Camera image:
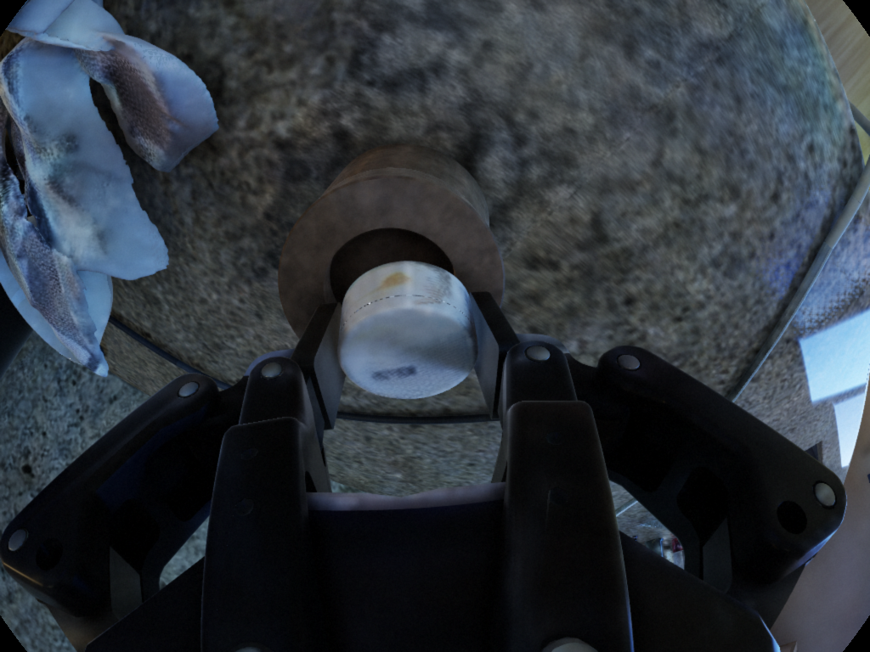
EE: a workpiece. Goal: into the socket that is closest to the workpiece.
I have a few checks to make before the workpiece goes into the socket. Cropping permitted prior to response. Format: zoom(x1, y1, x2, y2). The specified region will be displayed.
zoom(210, 120, 530, 440)
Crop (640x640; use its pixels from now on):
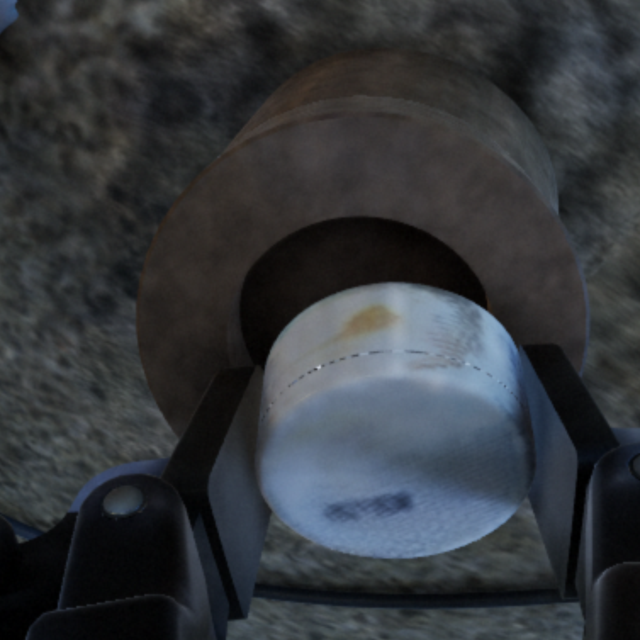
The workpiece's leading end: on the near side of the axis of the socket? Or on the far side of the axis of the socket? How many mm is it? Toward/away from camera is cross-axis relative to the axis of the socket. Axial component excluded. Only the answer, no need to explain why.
far side, 5 mm
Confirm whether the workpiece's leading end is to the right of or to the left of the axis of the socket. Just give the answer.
right
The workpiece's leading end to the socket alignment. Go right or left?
left
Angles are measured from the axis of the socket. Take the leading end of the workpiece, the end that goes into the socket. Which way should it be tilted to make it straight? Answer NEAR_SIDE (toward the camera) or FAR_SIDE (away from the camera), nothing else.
FAR_SIDE
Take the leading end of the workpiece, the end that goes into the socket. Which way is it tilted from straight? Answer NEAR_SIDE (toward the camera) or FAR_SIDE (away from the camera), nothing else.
NEAR_SIDE
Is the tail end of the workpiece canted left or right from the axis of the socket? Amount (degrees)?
right, 1°
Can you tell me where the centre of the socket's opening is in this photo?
(360, 348)
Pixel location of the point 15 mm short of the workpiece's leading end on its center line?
(395, 460)
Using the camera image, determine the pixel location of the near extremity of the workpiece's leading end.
(399, 281)
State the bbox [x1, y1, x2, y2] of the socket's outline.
[226, 217, 495, 459]
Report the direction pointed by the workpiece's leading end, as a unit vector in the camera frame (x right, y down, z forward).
[-0.07, -0.70, 0.71]
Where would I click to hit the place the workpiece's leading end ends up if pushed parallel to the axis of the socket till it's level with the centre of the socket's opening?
(393, 374)
